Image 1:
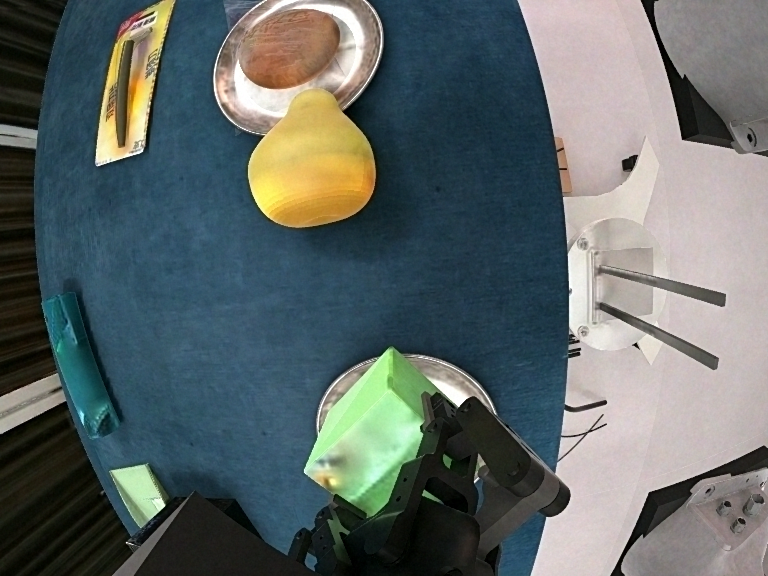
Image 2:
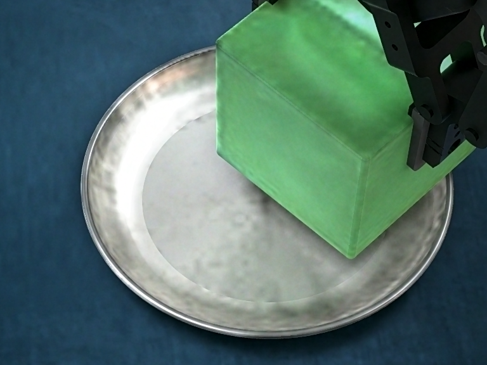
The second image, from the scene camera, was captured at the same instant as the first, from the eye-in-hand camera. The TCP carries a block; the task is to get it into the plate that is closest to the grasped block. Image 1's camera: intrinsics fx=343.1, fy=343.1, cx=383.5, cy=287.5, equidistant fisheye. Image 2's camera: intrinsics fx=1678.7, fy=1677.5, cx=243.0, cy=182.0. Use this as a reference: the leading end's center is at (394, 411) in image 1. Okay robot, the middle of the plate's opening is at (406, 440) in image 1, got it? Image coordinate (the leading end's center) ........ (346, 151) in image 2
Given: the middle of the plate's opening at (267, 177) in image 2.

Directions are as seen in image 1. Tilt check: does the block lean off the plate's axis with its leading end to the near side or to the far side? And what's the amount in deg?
Far side, 2°
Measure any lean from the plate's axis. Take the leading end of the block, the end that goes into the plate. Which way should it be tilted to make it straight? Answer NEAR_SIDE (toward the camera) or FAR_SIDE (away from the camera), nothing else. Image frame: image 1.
NEAR_SIDE
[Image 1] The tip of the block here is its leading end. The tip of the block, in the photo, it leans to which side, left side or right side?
left
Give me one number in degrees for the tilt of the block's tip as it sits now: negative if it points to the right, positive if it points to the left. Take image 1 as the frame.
+7°
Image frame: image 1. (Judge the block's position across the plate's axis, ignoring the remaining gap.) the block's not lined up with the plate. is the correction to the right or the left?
to the right
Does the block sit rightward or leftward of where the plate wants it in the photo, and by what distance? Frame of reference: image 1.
Leftward, 12.1 mm
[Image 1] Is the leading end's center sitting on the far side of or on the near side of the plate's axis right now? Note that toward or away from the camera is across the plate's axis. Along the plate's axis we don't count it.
Near side
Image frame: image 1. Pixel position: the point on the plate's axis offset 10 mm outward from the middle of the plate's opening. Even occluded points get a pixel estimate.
(404, 448)
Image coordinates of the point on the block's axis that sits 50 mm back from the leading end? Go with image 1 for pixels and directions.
(395, 453)
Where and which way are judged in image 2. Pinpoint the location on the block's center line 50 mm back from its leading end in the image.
(356, 77)
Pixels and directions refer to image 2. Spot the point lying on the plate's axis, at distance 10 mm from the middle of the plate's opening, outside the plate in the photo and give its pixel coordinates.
(267, 161)
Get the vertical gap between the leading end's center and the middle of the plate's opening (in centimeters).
0.70 cm
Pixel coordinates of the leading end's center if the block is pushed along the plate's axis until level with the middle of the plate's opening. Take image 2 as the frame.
(344, 162)
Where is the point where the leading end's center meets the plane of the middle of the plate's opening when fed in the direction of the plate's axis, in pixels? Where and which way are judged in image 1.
(395, 406)
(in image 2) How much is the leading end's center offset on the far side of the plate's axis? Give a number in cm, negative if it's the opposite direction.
0.96
